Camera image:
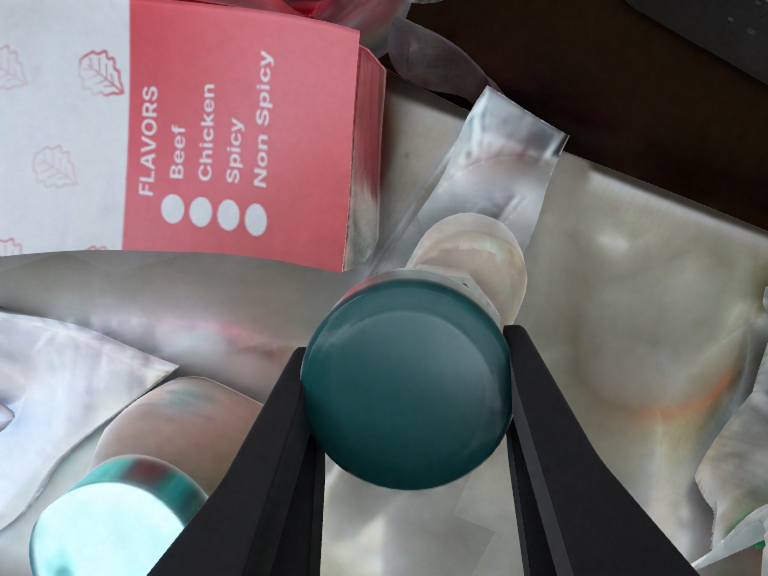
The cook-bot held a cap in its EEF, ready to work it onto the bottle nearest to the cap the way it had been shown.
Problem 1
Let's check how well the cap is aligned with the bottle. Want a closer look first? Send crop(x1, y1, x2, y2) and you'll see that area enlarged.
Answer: crop(240, 180, 580, 520)
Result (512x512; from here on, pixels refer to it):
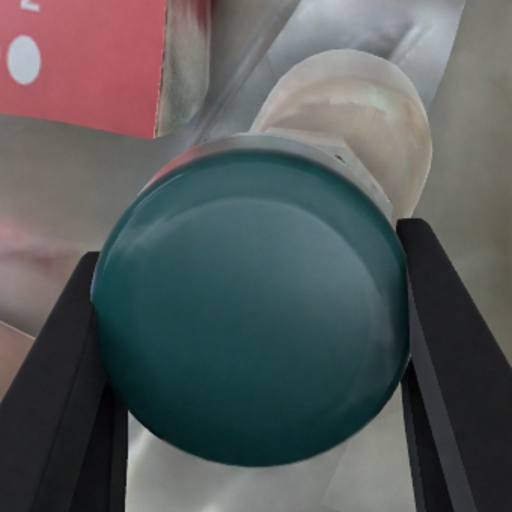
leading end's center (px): (255, 269)
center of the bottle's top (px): (295, 233)
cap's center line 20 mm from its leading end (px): (252, 311)
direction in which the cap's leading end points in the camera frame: [0.06, -0.13, 0.99]
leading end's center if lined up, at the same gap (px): (296, 272)
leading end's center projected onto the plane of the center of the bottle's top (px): (261, 231)
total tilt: 1 degree
